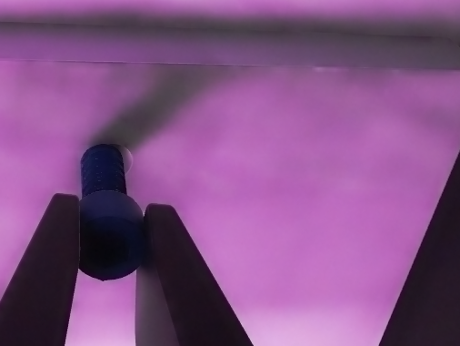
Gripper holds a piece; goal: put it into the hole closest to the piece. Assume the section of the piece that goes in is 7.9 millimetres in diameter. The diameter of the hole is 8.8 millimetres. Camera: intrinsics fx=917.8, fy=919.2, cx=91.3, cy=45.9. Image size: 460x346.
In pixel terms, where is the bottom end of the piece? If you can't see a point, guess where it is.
[101, 161]
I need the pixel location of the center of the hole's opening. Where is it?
[109, 163]
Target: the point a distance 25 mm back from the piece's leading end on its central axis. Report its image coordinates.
[107, 238]
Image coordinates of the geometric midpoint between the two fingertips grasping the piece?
[102, 218]
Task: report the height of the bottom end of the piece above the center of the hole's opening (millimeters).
3 mm
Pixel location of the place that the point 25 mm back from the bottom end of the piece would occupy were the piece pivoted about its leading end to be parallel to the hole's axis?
[133, 254]
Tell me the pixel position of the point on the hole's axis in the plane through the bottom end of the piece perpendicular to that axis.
[112, 171]
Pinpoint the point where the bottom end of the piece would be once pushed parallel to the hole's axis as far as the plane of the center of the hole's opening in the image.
[98, 152]
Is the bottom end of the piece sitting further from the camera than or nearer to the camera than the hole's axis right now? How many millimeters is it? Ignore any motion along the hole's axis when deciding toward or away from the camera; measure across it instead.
Nearer, 3 mm
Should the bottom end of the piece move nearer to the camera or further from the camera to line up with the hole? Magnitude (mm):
Further, 3 mm
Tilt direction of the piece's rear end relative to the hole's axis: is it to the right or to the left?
Left
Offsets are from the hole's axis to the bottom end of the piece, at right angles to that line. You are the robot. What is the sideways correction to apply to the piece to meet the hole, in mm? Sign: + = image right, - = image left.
+1 mm
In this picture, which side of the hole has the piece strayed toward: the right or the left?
It has strayed toward the left.
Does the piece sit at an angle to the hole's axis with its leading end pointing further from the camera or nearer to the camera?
Further
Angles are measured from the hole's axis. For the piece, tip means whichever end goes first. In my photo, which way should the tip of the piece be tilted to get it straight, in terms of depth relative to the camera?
Toward the camera
